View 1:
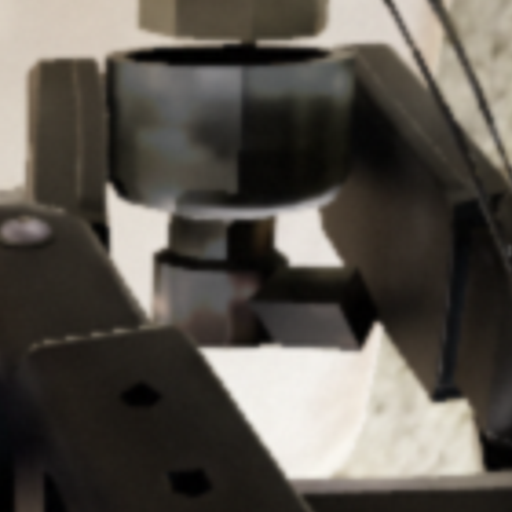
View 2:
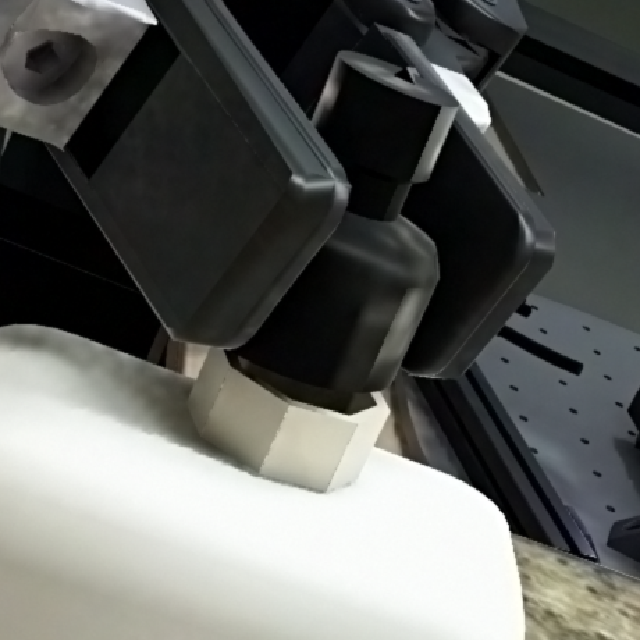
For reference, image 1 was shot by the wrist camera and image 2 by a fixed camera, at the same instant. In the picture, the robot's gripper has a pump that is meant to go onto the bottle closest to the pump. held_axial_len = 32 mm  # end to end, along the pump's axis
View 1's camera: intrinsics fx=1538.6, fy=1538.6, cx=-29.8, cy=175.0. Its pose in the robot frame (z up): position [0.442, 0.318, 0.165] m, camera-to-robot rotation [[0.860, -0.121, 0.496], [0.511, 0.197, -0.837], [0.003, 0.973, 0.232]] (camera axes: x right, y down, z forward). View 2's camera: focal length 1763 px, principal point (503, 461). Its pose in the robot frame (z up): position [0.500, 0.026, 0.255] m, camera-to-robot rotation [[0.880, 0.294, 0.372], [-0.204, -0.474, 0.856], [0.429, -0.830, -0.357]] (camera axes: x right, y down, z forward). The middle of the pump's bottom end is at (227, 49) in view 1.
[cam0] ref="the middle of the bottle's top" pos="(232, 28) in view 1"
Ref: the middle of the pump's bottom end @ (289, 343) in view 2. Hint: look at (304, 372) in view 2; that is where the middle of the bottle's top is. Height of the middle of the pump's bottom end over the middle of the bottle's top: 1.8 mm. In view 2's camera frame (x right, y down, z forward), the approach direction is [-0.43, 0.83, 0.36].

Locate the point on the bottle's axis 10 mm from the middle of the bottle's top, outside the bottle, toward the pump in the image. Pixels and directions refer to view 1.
(228, 122)

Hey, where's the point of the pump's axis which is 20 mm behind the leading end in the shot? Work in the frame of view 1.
(220, 237)

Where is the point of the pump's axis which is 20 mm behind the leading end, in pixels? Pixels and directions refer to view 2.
(361, 172)

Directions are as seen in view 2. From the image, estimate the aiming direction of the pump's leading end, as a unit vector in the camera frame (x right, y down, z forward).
[-0.41, 0.85, 0.35]

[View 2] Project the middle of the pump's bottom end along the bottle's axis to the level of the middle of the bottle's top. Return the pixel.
(283, 357)

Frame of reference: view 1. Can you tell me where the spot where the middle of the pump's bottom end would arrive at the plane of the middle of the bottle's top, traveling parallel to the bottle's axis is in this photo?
(228, 32)

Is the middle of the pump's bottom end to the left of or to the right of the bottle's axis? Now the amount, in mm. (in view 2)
2.6 mm left

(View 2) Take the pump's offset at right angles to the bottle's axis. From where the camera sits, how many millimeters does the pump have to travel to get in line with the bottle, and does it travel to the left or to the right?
2.6 mm, to the right

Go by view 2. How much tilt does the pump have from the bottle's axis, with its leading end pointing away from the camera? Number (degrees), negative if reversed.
-1

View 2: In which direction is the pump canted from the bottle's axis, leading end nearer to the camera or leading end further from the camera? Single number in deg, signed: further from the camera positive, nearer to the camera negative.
-1

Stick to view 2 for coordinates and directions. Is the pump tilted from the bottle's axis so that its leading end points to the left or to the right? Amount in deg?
1° right

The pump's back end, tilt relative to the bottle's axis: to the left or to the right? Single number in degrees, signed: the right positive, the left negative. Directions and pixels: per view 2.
-1

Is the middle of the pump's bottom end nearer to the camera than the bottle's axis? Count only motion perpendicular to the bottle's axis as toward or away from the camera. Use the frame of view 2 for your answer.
no

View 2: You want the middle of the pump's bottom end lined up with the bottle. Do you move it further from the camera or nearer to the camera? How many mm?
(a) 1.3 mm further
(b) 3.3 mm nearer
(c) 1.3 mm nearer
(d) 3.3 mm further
c

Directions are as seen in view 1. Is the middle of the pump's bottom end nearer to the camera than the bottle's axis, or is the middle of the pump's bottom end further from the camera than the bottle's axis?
nearer
